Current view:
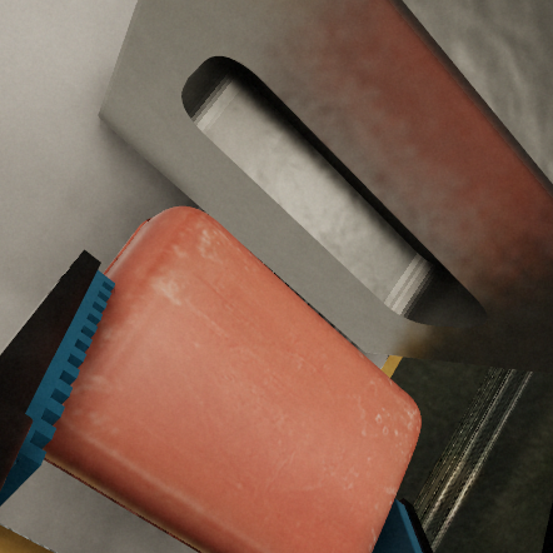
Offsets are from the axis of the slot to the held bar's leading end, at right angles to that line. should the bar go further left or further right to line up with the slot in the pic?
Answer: further left

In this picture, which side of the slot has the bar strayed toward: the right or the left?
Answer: It has strayed toward the right.

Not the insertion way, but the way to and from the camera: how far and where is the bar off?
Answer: 9.7 mm too far from the camera

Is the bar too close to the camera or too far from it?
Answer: Too far

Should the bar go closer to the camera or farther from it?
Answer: Closer

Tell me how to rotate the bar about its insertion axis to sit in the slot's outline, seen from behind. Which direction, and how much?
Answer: Counterclockwise, 2.3 degrees

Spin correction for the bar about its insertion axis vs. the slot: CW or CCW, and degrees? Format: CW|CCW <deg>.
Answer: CCW 2.3

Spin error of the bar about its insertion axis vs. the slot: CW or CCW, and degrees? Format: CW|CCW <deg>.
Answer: CW 2.3

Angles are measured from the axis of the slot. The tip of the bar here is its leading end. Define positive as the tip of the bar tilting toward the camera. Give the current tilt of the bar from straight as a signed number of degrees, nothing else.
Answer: -12.2

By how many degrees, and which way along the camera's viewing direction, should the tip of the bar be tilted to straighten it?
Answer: 12.2° toward the camera

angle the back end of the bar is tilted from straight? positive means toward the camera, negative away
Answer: +12.2°

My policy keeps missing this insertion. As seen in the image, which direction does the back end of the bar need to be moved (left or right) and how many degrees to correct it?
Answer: Left, 5.1 degrees

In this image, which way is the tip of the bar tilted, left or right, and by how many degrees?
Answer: Left, 5.1 degrees
